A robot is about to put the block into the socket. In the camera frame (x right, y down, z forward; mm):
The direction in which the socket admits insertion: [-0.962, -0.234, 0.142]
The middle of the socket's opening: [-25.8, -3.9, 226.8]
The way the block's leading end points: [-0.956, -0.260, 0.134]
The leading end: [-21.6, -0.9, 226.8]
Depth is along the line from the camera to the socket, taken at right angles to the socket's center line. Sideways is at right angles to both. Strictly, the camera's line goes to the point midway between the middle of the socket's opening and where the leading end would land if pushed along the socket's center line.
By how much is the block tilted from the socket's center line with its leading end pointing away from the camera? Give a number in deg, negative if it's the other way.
-0.5
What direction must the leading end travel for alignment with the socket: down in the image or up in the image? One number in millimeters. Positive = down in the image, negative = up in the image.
-1.9
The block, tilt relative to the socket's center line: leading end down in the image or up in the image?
Up
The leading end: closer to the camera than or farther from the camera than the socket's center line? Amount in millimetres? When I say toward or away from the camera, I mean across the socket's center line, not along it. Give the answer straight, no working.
Farther, 0.7 mm
